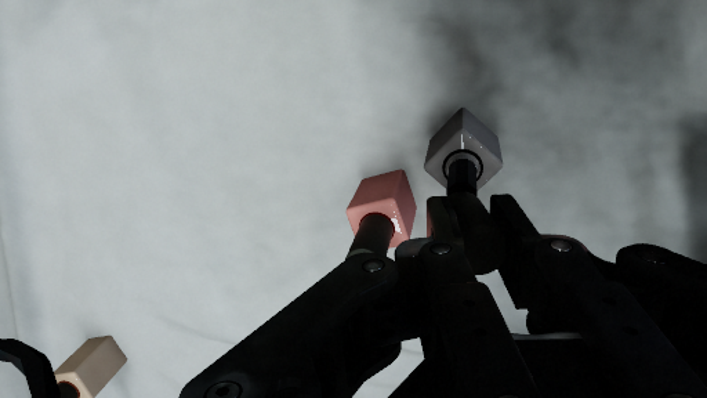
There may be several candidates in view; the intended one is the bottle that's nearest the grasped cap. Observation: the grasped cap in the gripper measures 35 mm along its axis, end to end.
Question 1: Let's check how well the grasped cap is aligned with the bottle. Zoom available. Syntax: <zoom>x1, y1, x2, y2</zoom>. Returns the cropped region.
<zoom>380, 160, 540, 320</zoom>
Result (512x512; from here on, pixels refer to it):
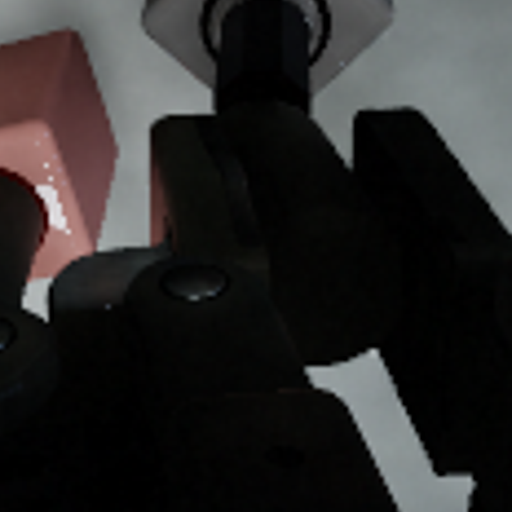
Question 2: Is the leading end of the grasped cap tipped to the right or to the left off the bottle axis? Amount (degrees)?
Left, 10.3°
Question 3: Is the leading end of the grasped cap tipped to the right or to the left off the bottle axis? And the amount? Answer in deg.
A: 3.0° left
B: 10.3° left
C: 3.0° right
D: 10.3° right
B
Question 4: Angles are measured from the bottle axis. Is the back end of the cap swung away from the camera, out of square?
No
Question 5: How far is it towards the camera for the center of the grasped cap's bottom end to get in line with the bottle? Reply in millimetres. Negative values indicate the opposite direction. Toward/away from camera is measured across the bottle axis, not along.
0
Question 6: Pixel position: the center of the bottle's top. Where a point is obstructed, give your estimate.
(262, 115)
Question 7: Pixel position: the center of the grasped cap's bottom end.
(259, 168)
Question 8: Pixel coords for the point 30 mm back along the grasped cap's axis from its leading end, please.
(311, 269)
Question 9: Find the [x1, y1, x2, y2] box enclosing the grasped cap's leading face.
[186, 99, 332, 235]
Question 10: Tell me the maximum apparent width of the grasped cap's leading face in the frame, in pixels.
148 px
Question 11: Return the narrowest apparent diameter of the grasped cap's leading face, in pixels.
135 px
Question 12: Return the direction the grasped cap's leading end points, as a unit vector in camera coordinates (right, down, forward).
[0.04, -0.30, 0.95]
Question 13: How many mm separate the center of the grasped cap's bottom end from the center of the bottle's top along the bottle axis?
16 mm
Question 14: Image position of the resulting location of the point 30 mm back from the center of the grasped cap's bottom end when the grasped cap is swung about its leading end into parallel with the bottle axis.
(255, 298)
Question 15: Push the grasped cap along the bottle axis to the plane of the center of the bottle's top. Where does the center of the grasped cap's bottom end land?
(260, 114)
